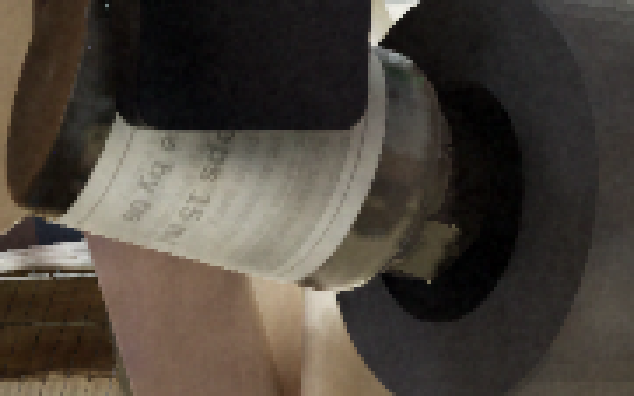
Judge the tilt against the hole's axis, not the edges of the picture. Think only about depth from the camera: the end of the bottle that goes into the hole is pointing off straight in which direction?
Toward the camera
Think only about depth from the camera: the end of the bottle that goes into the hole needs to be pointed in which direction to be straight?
Away from the camera
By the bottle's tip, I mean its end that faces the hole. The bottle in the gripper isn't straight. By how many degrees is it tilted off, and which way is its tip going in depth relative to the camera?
2°, tip toward the camera
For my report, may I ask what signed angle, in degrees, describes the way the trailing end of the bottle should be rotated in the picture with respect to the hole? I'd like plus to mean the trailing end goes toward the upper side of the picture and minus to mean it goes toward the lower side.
-12°
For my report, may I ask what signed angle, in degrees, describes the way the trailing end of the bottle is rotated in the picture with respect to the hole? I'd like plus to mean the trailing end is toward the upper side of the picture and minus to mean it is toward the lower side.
+12°
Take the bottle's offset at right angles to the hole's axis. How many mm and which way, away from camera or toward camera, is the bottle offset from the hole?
3 mm toward the camera.
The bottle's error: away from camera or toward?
Toward the camera.
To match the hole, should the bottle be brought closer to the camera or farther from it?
Farther
